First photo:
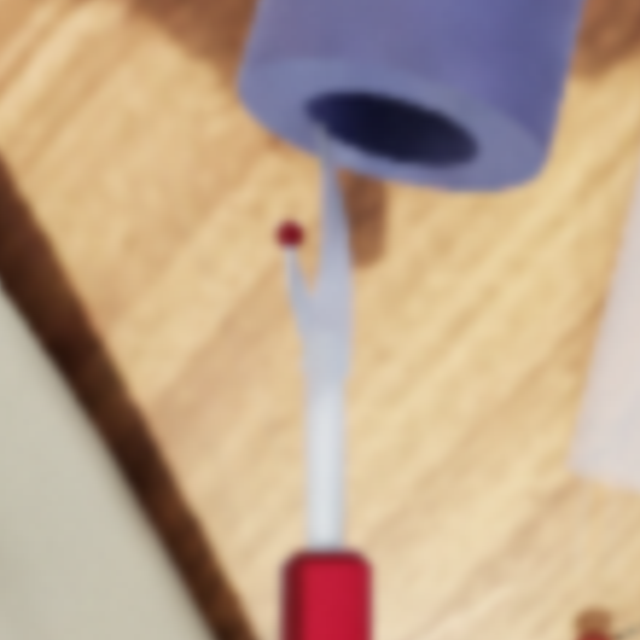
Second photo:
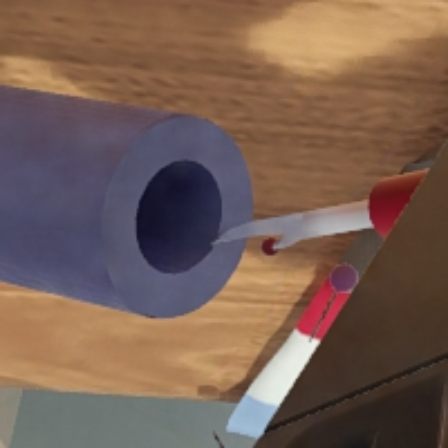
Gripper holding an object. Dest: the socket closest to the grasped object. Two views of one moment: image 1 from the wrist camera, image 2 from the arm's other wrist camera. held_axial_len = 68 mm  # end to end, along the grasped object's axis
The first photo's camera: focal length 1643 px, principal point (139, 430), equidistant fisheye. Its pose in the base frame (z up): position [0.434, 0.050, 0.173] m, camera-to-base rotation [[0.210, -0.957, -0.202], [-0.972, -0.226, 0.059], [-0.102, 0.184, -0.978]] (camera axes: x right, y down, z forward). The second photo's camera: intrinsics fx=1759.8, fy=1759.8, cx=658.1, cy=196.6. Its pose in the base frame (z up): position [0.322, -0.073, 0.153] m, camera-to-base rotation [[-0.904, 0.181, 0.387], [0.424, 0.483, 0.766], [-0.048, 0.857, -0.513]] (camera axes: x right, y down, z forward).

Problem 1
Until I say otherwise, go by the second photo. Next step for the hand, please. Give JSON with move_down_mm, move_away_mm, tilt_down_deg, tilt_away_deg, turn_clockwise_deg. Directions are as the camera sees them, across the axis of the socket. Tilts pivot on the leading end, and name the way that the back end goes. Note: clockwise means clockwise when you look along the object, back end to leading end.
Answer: {"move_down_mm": -1.8, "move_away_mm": -4.0, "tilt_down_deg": 13, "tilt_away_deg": 13, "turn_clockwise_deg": 0}
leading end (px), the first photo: (323, 120)
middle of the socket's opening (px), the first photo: (390, 130)
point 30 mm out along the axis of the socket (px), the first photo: (269, 577)
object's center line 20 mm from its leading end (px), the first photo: (328, 429)
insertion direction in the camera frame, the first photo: [0.28, -0.95, 0.13]
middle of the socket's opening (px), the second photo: (180, 217)
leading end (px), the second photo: (209, 241)
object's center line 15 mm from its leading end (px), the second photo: (300, 224)
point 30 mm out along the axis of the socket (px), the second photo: (412, 264)
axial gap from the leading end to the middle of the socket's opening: 1 mm
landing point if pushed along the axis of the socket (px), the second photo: (204, 240)
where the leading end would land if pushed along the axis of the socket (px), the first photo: (325, 110)
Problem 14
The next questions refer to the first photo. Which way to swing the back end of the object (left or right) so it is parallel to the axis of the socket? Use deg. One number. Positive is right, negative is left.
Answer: -16
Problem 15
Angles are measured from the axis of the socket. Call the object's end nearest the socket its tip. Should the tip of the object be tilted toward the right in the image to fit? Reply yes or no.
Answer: yes
